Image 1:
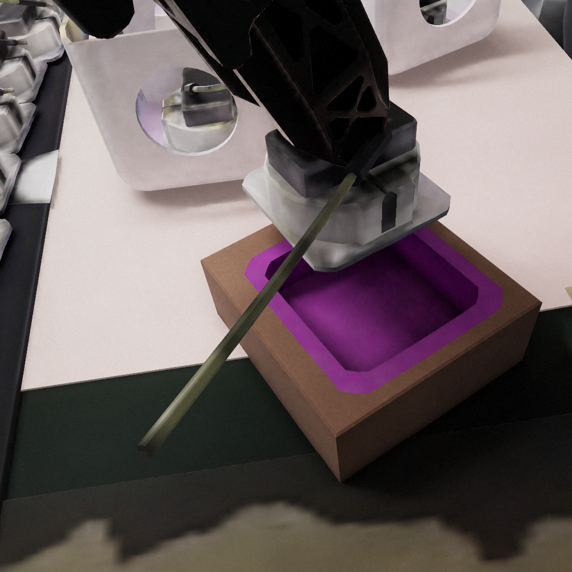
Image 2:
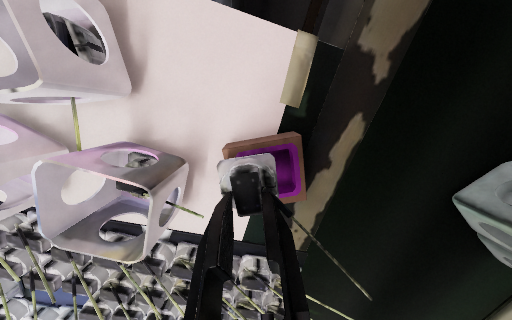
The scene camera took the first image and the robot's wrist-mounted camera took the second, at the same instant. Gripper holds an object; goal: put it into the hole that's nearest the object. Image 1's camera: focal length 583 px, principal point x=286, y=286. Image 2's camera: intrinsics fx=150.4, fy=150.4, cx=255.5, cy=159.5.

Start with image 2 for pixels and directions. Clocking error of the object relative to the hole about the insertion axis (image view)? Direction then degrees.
CW 2 deg
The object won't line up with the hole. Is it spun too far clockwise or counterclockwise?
It's spun 2° too far clockwise.
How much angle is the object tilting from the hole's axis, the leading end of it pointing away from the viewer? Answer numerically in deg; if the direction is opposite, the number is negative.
1
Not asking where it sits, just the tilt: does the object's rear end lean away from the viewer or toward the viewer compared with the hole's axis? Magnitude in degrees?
1° toward
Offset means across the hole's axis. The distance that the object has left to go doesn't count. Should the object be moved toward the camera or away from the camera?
away from the camera
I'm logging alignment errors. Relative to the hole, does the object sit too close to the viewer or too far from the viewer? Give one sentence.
It sits too close to the viewer.
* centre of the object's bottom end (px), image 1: x=342, y=198
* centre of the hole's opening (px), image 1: x=367, y=281
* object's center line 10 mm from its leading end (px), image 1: x=341, y=172
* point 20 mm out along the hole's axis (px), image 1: x=367, y=235
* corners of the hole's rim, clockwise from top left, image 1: x=257, y=267, x=378, y=203, x=489, y=296, x=354, y=381
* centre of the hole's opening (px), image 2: x=269, y=174
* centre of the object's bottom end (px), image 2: x=248, y=180
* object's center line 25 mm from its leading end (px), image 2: x=248, y=194
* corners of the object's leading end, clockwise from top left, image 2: x=215, y=160, x=273, y=151, x=279, y=199, x=226, y=206
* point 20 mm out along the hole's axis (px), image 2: x=271, y=183
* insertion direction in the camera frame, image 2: [-0.01, -0.31, 0.95]
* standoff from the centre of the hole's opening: 17 mm
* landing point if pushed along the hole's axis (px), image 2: x=249, y=173
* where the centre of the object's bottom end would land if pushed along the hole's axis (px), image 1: x=344, y=238
